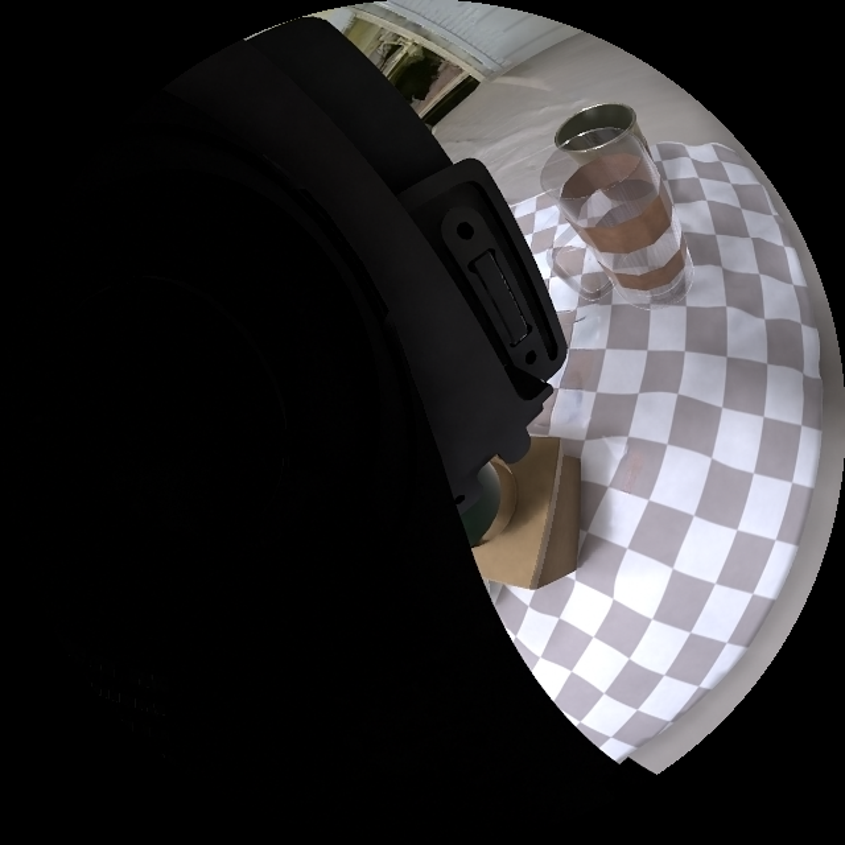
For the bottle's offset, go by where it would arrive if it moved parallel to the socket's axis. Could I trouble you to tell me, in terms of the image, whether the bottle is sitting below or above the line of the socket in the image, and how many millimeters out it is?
Below, 10.7 mm
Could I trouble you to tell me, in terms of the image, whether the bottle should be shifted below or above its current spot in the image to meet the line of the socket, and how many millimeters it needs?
Above, 10.7 mm
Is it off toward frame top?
No
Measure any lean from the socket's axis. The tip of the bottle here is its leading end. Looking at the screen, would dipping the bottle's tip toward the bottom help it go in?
No
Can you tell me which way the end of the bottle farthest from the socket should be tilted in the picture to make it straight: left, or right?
Right
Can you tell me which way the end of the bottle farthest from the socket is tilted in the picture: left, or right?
Left
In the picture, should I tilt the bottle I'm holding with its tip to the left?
Yes
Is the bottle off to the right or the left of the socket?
It's off to the left.
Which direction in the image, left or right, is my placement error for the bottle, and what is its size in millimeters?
Left, 4.0 mm
